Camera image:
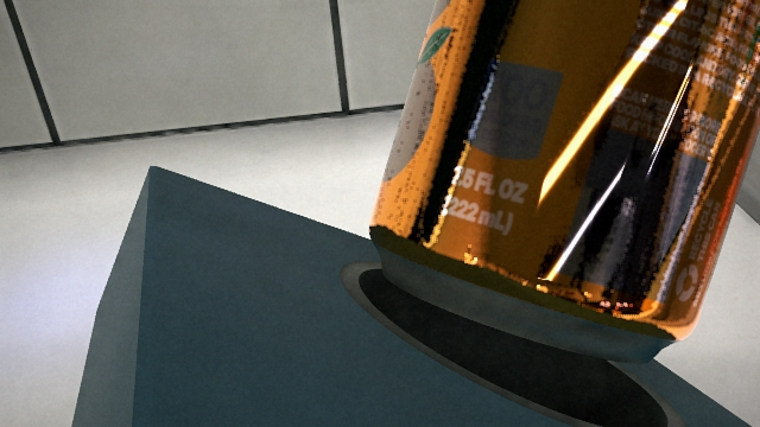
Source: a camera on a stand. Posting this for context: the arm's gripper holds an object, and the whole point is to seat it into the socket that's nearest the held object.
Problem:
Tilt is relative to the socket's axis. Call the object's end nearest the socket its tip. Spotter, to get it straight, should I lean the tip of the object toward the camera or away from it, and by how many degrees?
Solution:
Away from the camera, 4°
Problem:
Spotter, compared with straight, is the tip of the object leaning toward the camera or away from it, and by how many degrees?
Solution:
Toward the camera, 4°
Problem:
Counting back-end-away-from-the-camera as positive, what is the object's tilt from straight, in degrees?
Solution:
4 degrees
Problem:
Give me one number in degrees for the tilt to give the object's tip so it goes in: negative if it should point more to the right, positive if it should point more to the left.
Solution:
+7°
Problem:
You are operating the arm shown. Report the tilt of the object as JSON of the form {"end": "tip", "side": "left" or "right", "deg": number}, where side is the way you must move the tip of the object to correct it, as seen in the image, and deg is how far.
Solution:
{"end": "tip", "side": "left", "deg": 7}
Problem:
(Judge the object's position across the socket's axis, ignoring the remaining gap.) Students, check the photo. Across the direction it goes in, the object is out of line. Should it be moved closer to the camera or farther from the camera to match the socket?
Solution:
Farther
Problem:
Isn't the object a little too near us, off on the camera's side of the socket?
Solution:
Yes
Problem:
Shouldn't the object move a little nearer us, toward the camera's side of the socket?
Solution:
No
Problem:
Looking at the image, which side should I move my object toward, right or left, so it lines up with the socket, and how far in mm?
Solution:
Right, 1.4 mm
